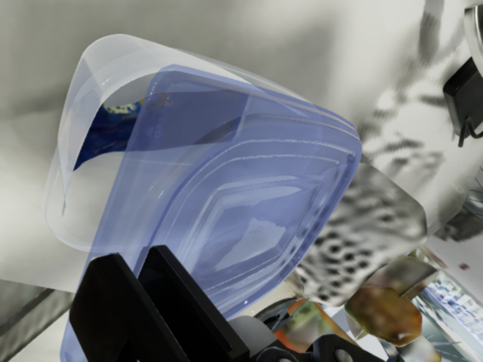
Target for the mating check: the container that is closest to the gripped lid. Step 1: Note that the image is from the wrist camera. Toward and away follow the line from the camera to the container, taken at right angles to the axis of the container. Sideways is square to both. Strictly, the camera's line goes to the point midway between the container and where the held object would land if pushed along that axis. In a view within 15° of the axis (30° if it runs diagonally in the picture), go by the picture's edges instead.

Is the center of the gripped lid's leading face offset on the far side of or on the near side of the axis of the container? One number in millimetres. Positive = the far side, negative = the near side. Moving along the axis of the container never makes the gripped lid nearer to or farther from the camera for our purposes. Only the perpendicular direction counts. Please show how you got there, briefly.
Leading end at (253, 230), container at (212, 177)
Gap along the axis ≈ 44.5 mm
Pushed straight on, it lands at (209, 170)
Its miss has a component of 8.0 px to the near side
Scale that way ≈ 1.16 px/mm
Offset = 8.0 / 1.16 = 6.9 mm
Answer: -6.9
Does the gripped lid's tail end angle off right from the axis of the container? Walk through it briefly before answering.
Leading end at (253, 230)
10 mm back along its center line: (269, 244)
If it were straight, that would be at (265, 247)
The difference has a component of 4.9 px right
At about 2.27 px/mm, that's 4.9 / 2.27 = 2.2 mm
Its tail end leans asin(2.2 / 10) = 13° that way, so its leading end points left
Answer: Yes
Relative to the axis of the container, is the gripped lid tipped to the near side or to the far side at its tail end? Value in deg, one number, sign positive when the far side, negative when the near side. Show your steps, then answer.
If it were straight, the gripped lid would be seen about 63° from end-on
It's seen about 68° from end-on
Its tail end leans 68 - 63 = 5° to the far side, so its leading end points to the near side
Answer: +5
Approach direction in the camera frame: [-0.51, -0.64, 0.57]
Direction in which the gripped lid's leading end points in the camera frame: [-0.70, -0.53, 0.48]
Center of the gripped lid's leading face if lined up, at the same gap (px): (255, 237)
